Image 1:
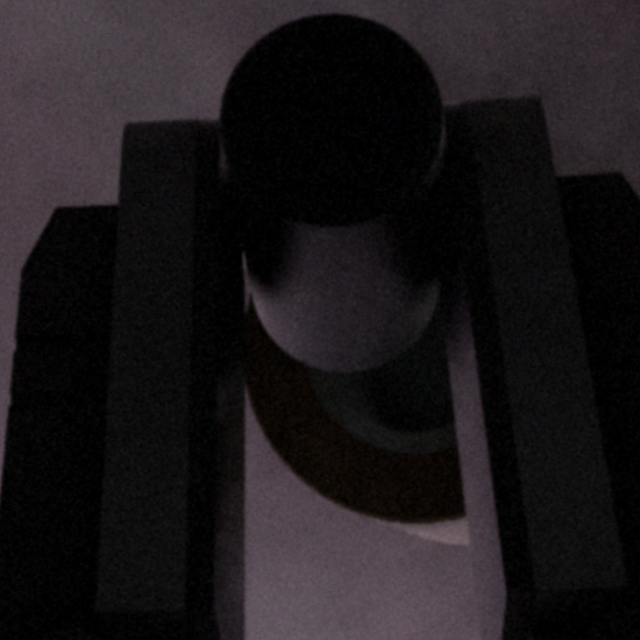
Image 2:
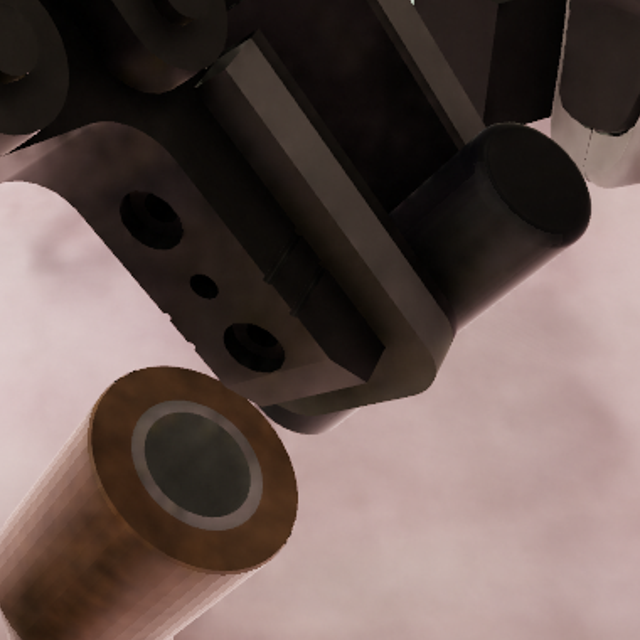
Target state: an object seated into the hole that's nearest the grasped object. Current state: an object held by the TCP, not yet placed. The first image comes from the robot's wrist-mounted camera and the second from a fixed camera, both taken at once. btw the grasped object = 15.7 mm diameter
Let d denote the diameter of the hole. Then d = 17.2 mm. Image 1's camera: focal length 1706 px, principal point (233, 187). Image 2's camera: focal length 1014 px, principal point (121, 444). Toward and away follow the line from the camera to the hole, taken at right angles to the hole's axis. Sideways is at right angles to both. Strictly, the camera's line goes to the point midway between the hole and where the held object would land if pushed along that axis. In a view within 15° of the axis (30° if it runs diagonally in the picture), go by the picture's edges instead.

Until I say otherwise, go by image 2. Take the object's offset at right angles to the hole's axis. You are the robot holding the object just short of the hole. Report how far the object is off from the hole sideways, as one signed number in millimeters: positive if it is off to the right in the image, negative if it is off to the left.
+1.4 mm
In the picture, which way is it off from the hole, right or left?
right
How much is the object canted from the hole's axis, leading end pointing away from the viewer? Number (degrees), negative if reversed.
9
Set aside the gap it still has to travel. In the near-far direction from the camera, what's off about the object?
It's too far from the camera.
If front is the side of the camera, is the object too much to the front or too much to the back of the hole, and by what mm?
Too much to the back, 2.9 mm.
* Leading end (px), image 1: (344, 280)
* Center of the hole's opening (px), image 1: (413, 341)
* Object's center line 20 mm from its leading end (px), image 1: (339, 217)
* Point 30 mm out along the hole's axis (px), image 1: (357, 280)
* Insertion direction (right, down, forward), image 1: [0.24, 0.24, 0.94]
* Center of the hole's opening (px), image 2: (198, 463)
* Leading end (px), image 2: (297, 379)
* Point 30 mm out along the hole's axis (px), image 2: (316, 343)
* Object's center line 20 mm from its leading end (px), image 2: (388, 303)
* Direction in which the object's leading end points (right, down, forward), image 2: [-0.36, 0.37, 0.86]
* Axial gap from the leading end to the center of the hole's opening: 21.4 mm
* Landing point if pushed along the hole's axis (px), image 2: (215, 459)
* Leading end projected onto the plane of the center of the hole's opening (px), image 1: (385, 323)
